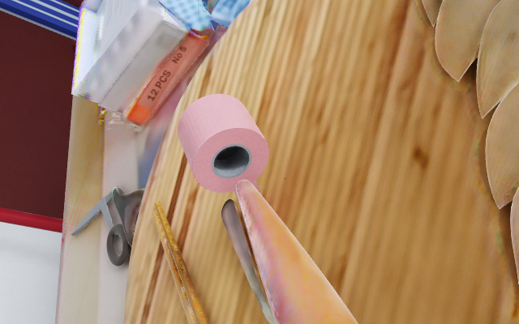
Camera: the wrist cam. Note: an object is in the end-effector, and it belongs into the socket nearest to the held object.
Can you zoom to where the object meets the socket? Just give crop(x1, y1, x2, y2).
crop(180, 120, 310, 250)
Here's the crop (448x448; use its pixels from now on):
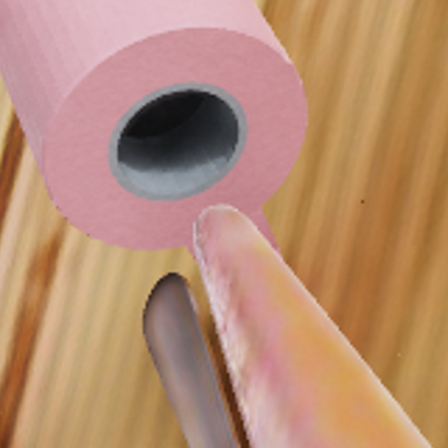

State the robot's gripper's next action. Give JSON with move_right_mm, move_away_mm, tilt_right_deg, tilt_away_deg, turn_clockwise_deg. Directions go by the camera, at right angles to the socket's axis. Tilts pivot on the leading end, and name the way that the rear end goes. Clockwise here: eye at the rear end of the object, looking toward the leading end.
{"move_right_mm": 0.3, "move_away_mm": 0.5, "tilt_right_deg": 0, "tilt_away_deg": -5, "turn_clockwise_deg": 0}

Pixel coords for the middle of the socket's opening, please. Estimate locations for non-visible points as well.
[178, 142]

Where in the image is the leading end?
[212, 215]

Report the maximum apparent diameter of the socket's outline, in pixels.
127

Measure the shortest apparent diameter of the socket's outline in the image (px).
97

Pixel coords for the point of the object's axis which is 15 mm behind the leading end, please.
[257, 304]

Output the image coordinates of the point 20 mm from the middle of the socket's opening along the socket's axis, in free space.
[229, 243]

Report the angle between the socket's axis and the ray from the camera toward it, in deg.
40

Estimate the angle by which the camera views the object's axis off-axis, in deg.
47

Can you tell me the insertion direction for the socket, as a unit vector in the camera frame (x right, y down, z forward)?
[-0.33, -0.57, 0.75]

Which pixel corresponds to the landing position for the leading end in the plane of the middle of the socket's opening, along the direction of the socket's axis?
[174, 141]

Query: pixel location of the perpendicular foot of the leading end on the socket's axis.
[216, 217]

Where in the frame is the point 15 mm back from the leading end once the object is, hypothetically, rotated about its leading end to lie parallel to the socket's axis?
[254, 298]

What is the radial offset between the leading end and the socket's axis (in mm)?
0.6
